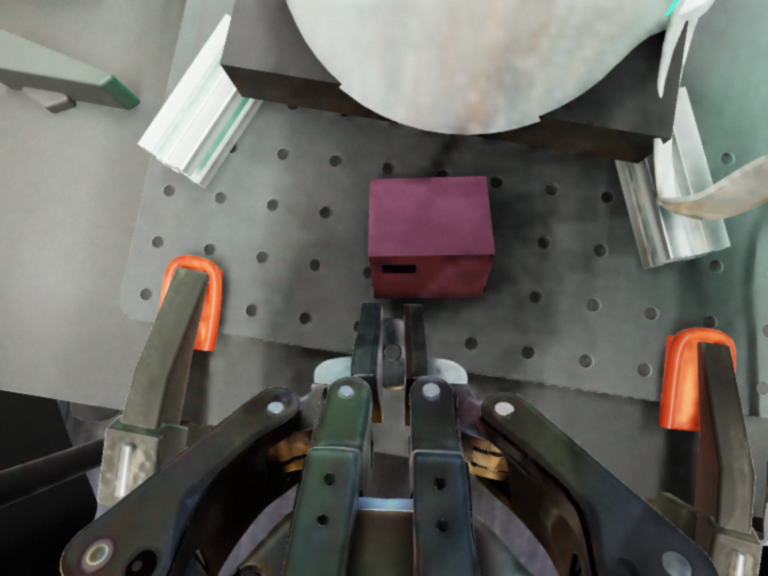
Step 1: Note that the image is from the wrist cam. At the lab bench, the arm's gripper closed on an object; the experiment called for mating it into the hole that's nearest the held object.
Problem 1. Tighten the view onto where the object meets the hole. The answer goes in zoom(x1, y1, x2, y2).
zoom(230, 230, 450, 450)
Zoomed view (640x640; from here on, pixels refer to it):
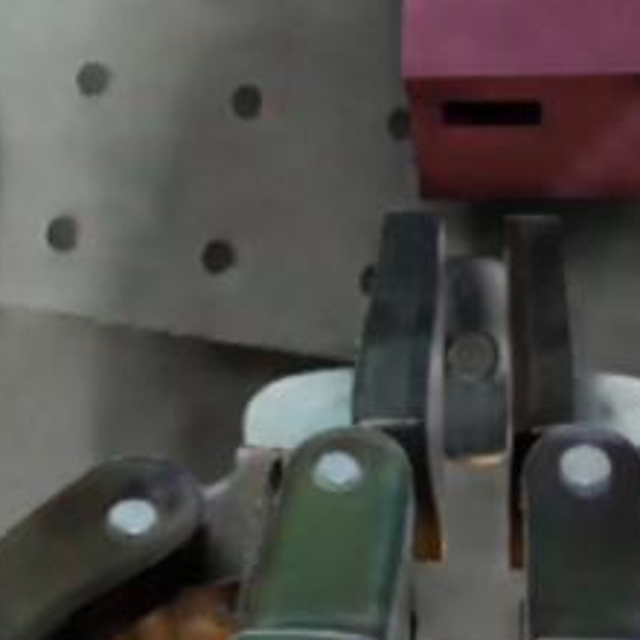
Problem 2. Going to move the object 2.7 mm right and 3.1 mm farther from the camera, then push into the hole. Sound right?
Not yet. That move goes the wrong way. Swing the object's tail end 8° closer to the camera, pivoting on its leading end. Shift the object 2.7 mm right and 3.1 mm closer to the camera. Then slide it straight in.
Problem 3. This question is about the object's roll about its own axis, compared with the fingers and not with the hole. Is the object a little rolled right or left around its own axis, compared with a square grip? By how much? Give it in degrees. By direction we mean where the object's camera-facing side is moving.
0°
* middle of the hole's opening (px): (491, 113)
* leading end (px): (471, 259)
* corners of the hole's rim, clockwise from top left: (440, 102), (541, 100), (541, 125), (442, 126)
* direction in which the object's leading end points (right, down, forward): [0.00, -0.94, 0.33]
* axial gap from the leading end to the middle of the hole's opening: 19.7 mm
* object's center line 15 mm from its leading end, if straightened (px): (471, 371)
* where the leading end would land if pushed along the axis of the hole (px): (471, 125)
